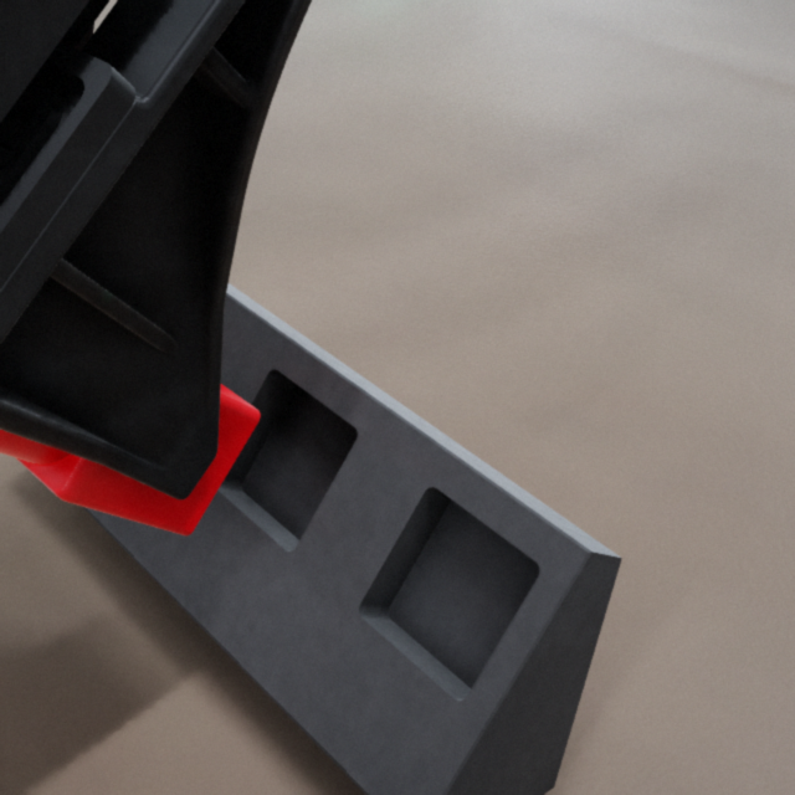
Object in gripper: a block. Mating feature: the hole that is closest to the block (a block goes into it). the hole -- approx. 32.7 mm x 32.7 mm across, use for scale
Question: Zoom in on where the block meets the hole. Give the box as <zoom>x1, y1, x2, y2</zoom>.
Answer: <zoom>0, 300, 440, 740</zoom>
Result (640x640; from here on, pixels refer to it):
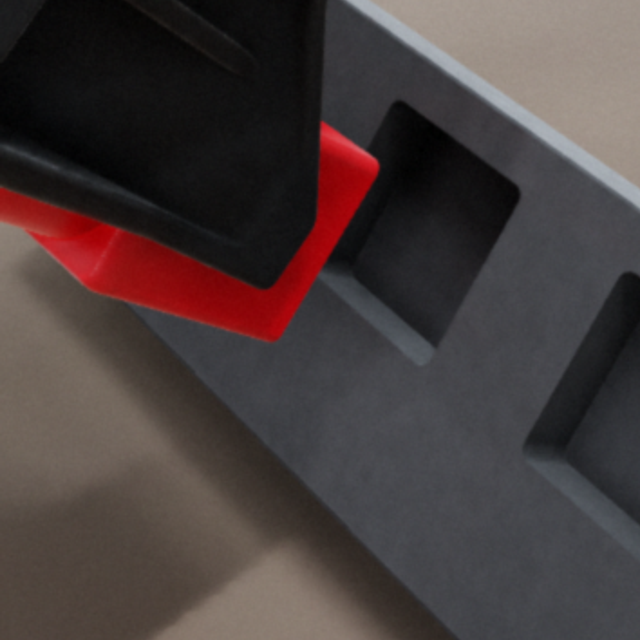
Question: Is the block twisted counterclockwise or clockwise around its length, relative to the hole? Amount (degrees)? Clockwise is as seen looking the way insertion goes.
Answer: Counterclockwise, 2°
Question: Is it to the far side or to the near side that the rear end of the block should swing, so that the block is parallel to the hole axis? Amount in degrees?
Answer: Far side, 2°
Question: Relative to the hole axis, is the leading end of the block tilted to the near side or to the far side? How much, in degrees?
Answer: Far side, 2°
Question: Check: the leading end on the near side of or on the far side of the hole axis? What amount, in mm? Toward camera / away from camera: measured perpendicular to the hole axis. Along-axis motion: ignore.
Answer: 0 mm
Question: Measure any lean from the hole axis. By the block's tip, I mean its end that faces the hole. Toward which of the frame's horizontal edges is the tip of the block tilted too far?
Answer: Toward the bottom edge
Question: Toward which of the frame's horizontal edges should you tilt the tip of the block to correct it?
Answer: Toward the top edge
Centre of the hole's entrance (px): [409, 229]
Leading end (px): [267, 208]
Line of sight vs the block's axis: 44°
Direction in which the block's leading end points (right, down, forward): [0.51, 0.28, 0.81]
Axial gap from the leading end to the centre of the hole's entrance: 31 mm
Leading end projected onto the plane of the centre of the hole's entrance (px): [405, 239]
